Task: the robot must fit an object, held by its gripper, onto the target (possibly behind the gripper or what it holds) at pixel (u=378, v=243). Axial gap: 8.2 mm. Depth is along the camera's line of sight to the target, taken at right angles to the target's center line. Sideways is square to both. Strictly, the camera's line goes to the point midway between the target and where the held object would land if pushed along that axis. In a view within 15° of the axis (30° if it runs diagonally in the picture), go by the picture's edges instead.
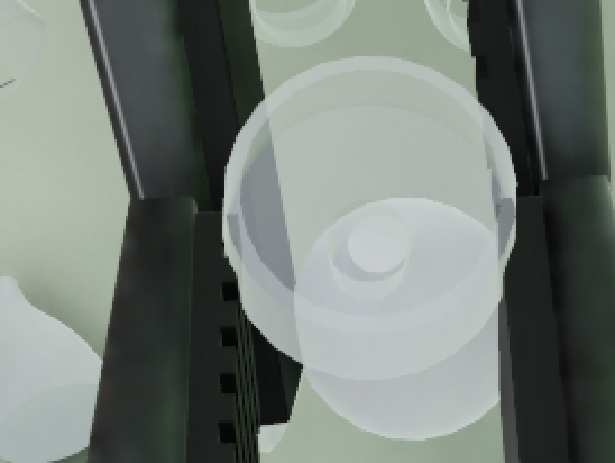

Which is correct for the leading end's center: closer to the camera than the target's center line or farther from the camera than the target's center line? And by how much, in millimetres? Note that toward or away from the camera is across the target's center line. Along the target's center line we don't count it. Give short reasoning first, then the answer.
Leading end at (368, 265), target at (378, 243)
Gap along the axis ≈ 8.2 mm
Pushed straight on, it lands at (381, 295)
Its miss has a component of 48.6 px closer to the camera
Scale that way ≈ 12.77 px/mm
Offset = 48.6 / 12.77 = 3.8 mm
=> Closer, 3.8 mm
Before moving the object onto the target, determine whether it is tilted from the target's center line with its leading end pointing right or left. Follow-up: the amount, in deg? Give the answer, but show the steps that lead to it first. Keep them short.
Leading end at (368, 265)
10 mm back along its center line: (369, 223)
If it were straight, that would be at (351, 226)
The difference has a component of 17.8 px right
At about 14.75 px/mm, that's 17.8 / 14.75 = 1.2 mm
Its rear end leans asin(1.2 / 10) = 7° that way, so its leading end points left
=> Left, 7°
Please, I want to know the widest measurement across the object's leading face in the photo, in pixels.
75 px
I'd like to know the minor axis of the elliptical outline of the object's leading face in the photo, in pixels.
72 px
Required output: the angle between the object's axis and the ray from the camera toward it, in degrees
17°
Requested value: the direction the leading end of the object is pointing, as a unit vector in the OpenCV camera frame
[0.05, 0.26, 0.96]
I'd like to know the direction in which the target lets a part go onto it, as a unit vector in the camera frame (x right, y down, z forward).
[0.18, 0.25, 0.95]
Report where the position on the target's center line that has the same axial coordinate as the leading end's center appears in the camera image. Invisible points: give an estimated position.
(365, 212)
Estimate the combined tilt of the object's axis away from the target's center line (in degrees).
7°
